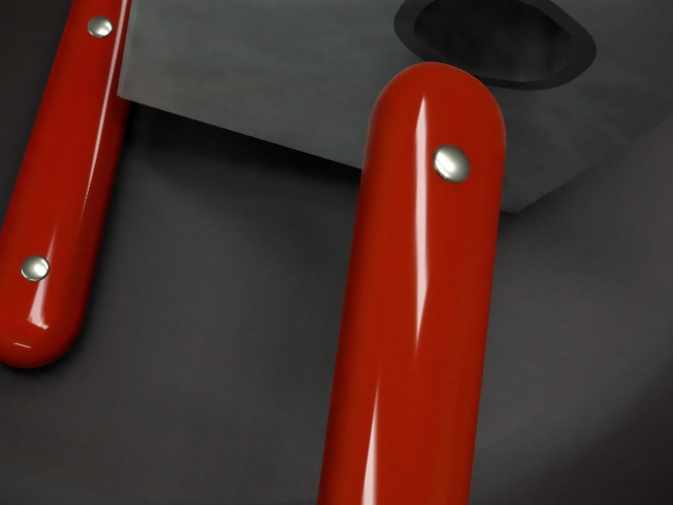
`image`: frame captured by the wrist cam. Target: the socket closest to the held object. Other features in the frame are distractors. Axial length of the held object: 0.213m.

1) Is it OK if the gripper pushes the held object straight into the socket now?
No. Tilt the held object's back end 5° further from the camera, pivoting on its leading end. Move the held object 6.2 mm to the right and 6.6 mm further from the camera. Then slide it straight in.
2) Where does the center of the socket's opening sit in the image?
(495, 41)
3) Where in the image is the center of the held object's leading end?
(445, 72)
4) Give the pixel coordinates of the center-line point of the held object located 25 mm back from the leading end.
(424, 245)
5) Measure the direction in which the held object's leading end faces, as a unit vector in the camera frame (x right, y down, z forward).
[0.13, -0.91, 0.38]
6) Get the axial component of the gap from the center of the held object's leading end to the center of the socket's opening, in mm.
10.2
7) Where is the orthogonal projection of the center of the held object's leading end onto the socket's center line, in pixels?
(488, 104)
